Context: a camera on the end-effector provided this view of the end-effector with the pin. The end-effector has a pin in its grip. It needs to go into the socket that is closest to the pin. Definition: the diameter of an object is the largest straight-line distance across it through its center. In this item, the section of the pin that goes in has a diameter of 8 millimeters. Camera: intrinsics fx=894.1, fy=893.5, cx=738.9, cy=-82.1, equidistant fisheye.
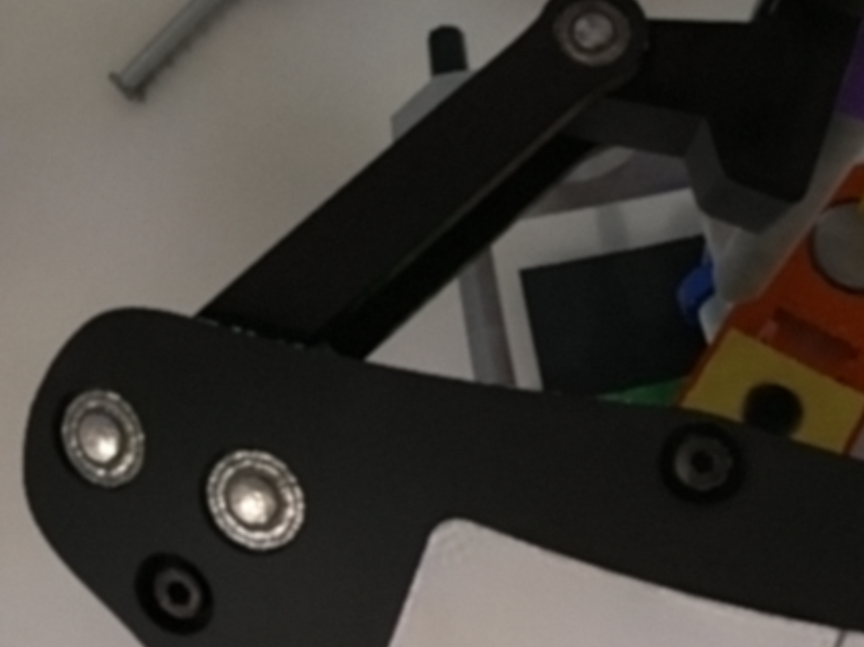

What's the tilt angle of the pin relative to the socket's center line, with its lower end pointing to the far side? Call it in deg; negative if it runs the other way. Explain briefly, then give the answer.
If it were straight, the pin would be seen about 23° from end-on
It's seen about 30° from end-on
Its back end leans 30 - 23 = 7° to the far side, so its lower end points to the near side
Answer: -7

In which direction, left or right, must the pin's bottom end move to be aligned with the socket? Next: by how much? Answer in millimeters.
right, 11.6 mm

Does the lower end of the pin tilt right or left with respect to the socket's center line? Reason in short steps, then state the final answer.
Lower end at (732, 288)
50 mm back along its center line: (859, 89)
If it were straight, that would be at (773, 104)
The difference has a component of 76.9 px right
At about 9.5 px/mm, that's 76.9 / 9.5 = 8.1 mm
Its back end leans asin(8.1 / 50) = 9° that way, so its lower end points left
Answer: left

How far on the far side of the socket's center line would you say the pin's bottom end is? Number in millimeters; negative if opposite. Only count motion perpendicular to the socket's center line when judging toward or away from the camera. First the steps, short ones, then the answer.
Lower end at (732, 288), socket at (772, 411)
Gap along the axis ≈ 7.6 mm
Pushed straight in, it lands at (727, 306)
Its miss has a component of 86.4 px to the far side
Scale that way ≈ 6.03 px/mm
Offset = 86.4 / 6.03 = 14.3 mm
Answer: 14.3

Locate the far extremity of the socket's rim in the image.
(780, 385)

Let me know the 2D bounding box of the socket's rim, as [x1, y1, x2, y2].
[742, 384, 801, 439]

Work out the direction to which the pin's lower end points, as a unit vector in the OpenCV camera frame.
[-0.28, 0.73, 0.62]

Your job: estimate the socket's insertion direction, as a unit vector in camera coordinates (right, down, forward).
[-0.09, 0.72, 0.69]
